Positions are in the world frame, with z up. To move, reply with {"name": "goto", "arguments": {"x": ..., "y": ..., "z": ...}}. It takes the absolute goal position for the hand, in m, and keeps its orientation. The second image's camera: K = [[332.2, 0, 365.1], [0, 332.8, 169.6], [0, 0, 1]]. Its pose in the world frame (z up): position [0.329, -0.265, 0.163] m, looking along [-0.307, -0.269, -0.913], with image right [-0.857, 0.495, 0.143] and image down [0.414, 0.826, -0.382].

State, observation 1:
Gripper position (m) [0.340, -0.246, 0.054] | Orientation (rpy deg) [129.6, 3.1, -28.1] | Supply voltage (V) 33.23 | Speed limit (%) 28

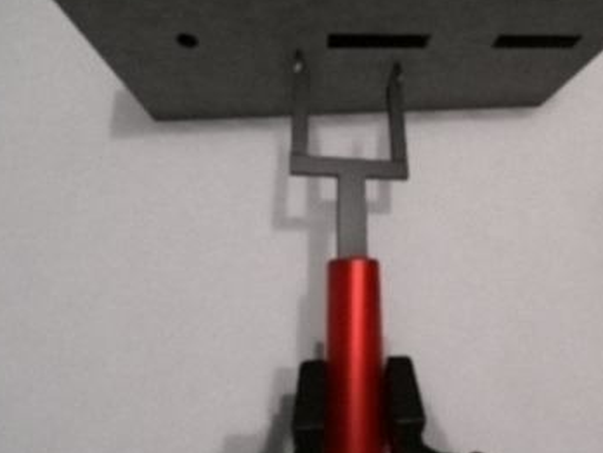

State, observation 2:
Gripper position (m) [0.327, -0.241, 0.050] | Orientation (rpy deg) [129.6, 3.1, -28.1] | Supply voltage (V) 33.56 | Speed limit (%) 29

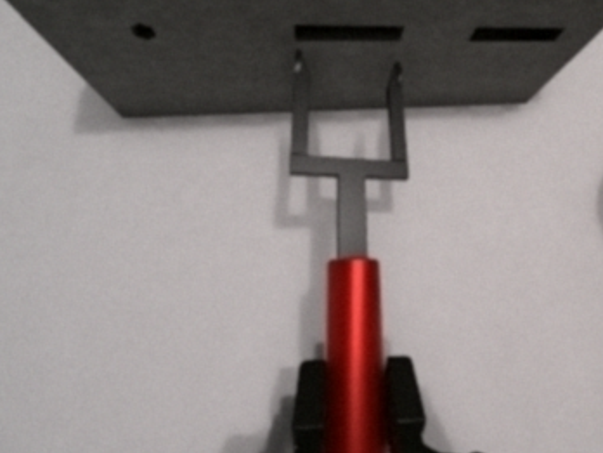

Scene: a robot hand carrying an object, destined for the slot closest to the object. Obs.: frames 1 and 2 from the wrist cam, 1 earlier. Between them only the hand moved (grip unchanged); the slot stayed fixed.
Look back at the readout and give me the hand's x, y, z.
[0.327, -0.241, 0.050]
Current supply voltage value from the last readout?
33.56 V
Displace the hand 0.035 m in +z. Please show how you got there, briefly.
Now at [0.327, -0.241, 0.050]
Move by [0.000, 0.000, 0.035]
x: 0.327 + 0.000 = 0.327
y: -0.241 + 0.000 = -0.241
z: 0.050 + 0.035 = 0.085
Answer: {"name": "goto", "arguments": {"x": 0.327, "y": -0.241, "z": 0.085}}
